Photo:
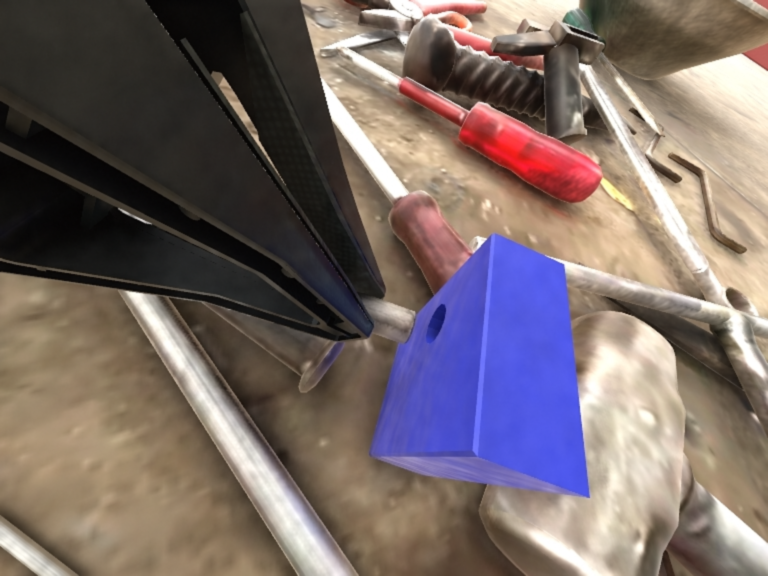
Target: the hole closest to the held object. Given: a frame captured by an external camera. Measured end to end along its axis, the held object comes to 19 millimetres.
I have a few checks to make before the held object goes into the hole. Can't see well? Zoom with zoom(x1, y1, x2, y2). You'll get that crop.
zoom(350, 270, 490, 410)
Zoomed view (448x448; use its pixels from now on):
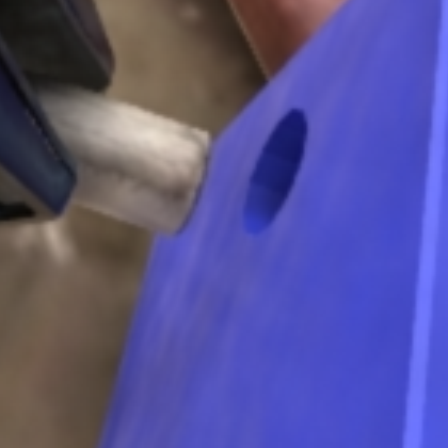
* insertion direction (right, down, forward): [0.92, 0.38, 0.10]
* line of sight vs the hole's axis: 72°
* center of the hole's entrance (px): (273, 171)
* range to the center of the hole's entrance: 8.1 cm
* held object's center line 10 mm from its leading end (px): (89, 148)
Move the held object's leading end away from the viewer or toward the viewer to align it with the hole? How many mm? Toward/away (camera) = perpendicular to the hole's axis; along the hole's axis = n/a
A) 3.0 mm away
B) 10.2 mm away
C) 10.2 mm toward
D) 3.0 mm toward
D
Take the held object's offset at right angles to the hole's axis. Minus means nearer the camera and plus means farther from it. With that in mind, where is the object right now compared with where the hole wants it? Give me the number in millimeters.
+3.0 mm
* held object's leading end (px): (194, 186)
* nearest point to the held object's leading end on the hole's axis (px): (218, 148)
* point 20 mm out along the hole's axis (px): (60, 84)
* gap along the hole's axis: 5.3 mm
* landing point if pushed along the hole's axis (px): (248, 208)
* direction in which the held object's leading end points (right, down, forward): [0.94, 0.34, 0.05]
